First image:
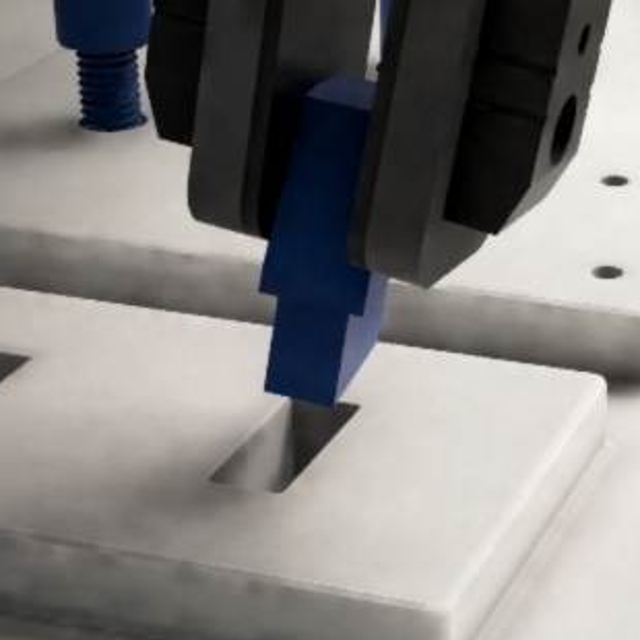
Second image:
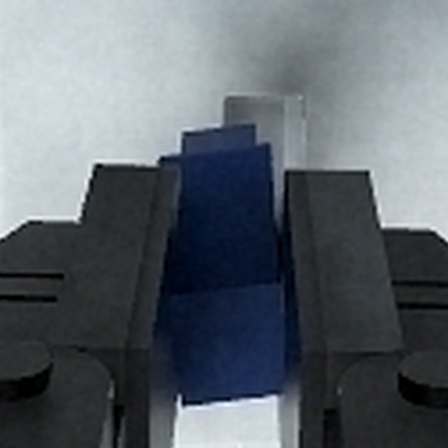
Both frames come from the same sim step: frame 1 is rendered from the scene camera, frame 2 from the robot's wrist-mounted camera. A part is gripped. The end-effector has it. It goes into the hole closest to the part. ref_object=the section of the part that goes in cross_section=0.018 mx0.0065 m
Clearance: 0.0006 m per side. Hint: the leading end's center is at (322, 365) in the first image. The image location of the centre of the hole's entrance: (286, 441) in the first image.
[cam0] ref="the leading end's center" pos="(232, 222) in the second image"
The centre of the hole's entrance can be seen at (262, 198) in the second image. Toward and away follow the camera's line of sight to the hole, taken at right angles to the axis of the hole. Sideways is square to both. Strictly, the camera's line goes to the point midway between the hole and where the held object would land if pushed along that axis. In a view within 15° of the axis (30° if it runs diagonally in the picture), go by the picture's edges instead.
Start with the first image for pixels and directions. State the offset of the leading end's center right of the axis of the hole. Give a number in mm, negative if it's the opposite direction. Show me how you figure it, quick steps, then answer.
Leading end at (322, 365), hole at (286, 441)
Gap along the axis ≈ 8.6 mm
Pushed straight in, it lands at (325, 448)
Its miss has a component of 38.8 px right
Scale that way ≈ 10.63 px/mm
Offset = 38.8 / 10.63 = 3.7 mm
=> 3.7
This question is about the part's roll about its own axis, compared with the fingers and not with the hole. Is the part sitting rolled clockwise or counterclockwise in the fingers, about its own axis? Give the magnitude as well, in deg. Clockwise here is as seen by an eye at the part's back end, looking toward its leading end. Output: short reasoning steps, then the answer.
Across its leading end, its midline runs from (289, 356) to (356, 373)
Square in the fingers, that would run from (290, 355) to (354, 374)
So it's rolled about 9° counterclockwise
=> 9° counterclockwise
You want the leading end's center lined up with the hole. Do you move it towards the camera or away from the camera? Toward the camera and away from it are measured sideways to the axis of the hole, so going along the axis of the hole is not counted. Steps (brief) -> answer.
The first image: leading end at (322, 365), hole at (286, 441)
The second image: leading end at (232, 222), hole at (262, 198)
Let g be the gap along the axis, d the offset away from the first image's camera, and s the offset to the right in the first image
s ≈ 3.7 mm
In the first image it looks 6.9 mm out along the axis: 0.89 g + 0.45 d = 6.9
In the second image it looks 0.4 mm out along the axis: 0.3 g + 0.95 d - 0.12 s = 0.4
Solving: g = 8.7 mm, d = -1.9 mm
=> Away
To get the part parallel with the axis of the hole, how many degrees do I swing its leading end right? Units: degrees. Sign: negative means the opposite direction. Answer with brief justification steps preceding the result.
Leading end at (322, 365)
20 mm back along its center line: (356, 160)
If it were straight, that would be at (315, 159)
The difference has a component of 40.9 px right
At about 11.32 px/mm, that's 40.9 / 11.32 = 3.6 mm
Its back end leans asin(3.6 / 20) = 10° that way, so its leading end points left
=> 10
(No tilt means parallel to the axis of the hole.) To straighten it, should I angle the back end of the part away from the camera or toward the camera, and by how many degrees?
Toward the camera, 2 degrees
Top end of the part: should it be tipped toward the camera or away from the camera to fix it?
toward
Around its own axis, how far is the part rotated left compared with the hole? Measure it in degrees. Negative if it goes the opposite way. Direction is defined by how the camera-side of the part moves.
-9
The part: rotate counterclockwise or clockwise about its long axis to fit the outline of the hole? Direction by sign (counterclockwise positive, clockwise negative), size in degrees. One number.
-9
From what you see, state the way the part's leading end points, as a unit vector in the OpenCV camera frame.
[-0.19, 0.90, 0.40]
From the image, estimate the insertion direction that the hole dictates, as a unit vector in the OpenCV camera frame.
[-0.01, 0.89, 0.45]
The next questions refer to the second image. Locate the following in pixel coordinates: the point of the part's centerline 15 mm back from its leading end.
(231, 289)
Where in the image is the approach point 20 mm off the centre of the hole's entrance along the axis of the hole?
(300, 259)
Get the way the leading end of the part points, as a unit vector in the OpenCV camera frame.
[-0.04, -0.39, 0.92]
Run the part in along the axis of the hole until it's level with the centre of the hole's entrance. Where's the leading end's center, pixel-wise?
(219, 198)
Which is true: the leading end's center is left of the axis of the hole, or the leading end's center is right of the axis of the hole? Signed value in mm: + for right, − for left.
-3.5
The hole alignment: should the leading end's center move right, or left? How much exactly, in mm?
3.5 mm right
